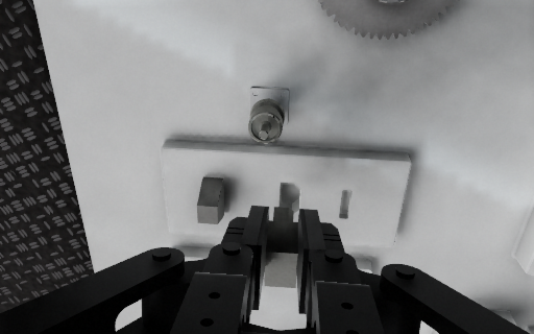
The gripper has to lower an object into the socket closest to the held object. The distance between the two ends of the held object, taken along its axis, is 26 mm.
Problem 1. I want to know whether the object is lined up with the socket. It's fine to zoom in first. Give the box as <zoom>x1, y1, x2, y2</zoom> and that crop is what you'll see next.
<zoom>200, 130, 370, 300</zoom>
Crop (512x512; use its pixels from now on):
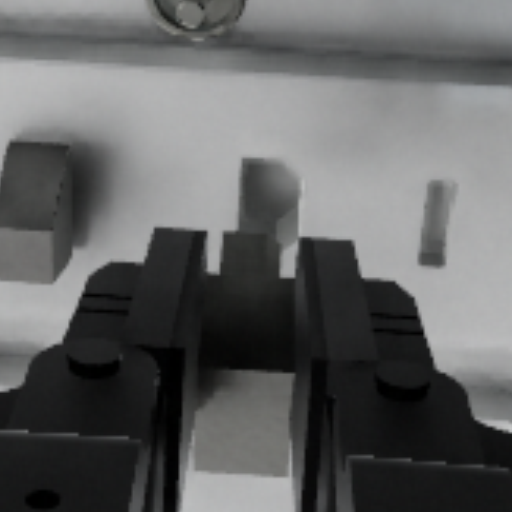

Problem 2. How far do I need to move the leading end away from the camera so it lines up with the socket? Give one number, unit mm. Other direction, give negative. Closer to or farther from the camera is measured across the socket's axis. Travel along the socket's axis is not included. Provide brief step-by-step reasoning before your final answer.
Leading end at [250, 274], socket at [270, 209]
Gap along the axis ≈ 25.4 mm
Pushed straight in, it lands at [256, 180]
Its miss has a component of 27.9 px towards the camera
Scale that way ≈ 5.31 px/mm
Offset = 27.9 / 5.31 = 5.3 mm
Final answer: 5.3

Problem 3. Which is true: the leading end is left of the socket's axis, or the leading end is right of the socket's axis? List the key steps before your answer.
Leading end at [250, 274], socket at [270, 209]
Gap along the axis ≈ 25.4 mm
Pushed straight in, it lands at [256, 180]
Its miss has a component of 14.9 px left
Scale that way ≈ 6.23 px/mm
Offset = 14.9 / 6.23 = 2.4 mm
Final answer: left

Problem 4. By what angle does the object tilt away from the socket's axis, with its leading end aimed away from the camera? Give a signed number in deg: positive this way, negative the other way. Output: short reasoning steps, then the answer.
If it were straight, the object would be seen about 36° from end-on
It's seen about 46° from end-on
Its tail end leans 46 - 36 = 10° away from the camera, so its leading end points towards the camera
Final answer: -10

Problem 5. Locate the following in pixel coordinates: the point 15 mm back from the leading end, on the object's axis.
[246, 357]

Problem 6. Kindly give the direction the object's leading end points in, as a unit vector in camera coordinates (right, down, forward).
[0.07, -0.63, 0.78]

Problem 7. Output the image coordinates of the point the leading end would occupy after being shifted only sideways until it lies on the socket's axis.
[265, 305]

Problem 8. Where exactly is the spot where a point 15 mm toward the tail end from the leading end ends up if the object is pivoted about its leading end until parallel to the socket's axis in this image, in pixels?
[246, 342]
